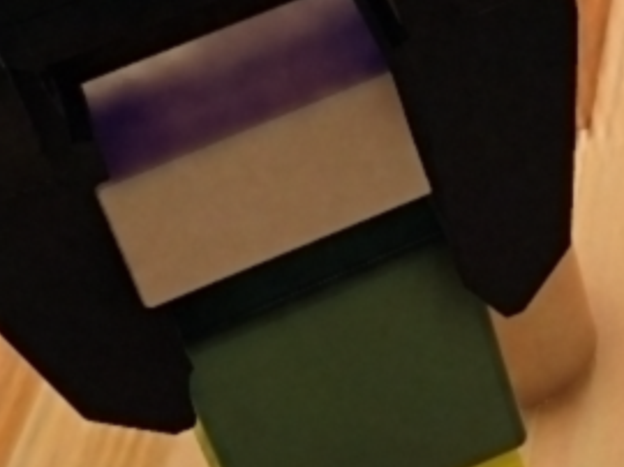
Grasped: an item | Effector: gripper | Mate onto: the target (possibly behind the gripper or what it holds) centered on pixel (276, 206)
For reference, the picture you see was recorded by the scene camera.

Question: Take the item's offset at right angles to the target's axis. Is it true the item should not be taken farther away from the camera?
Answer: No
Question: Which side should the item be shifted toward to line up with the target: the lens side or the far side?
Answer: the far side
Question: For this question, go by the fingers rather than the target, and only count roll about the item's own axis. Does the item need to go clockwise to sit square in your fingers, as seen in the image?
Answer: Yes
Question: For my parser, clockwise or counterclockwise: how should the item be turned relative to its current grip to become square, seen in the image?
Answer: clockwise
